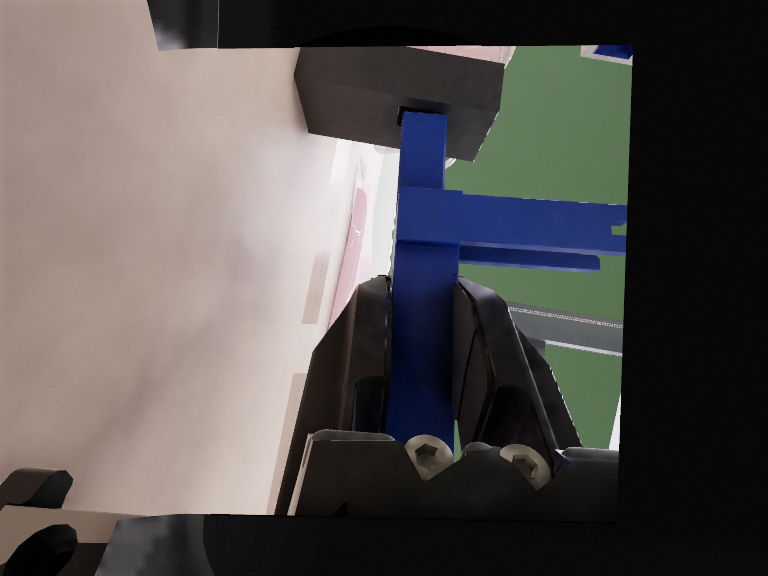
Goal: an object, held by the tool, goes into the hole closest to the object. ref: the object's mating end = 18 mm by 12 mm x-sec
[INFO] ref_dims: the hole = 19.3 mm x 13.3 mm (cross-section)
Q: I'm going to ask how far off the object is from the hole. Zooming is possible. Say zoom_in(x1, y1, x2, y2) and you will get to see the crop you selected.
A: zoom_in(320, 60, 520, 260)
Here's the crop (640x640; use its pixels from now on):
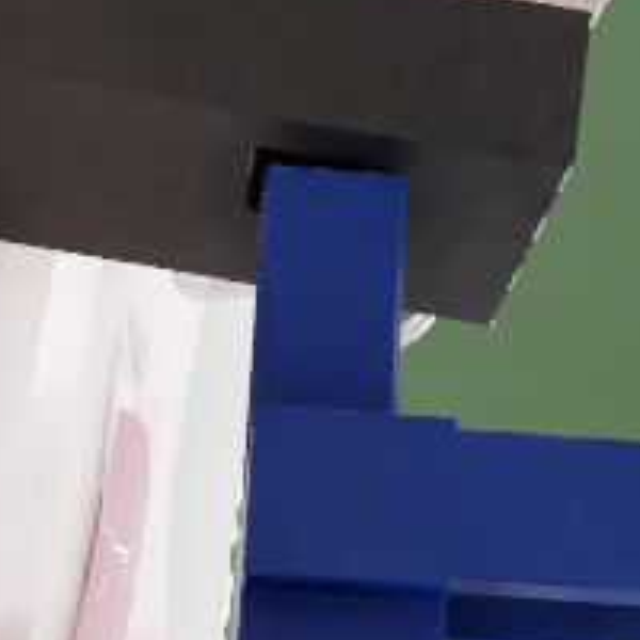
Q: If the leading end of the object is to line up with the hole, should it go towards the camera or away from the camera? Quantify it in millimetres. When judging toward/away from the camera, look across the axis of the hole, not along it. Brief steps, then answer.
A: Leading end at (331, 195), hole at (318, 191)
Gap along the axis ≈ 3.5 mm
Pushed straight in, it lands at (335, 172)
Its miss has a component of 20.8 px towards the camera
Scale that way ≈ 5.02 px/mm
Offset = 20.8 / 5.02 = 4.1 mm
Answer: 4.1 mm away
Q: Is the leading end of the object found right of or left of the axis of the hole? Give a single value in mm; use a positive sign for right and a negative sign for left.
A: 1.8
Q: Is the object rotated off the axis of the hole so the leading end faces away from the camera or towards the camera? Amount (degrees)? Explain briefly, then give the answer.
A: If it were straight, the object would be seen about 53° from end-on
It's seen about 53° from end-on
Its back end leans 53 - 53 = 0°
Answer: 0°
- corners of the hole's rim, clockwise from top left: (251, 145), (399, 170), (380, 233), (244, 210)
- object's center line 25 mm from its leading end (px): (322, 369)
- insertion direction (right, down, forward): [0.17, -0.96, 0.21]
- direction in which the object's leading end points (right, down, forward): [0.07, -0.97, 0.23]
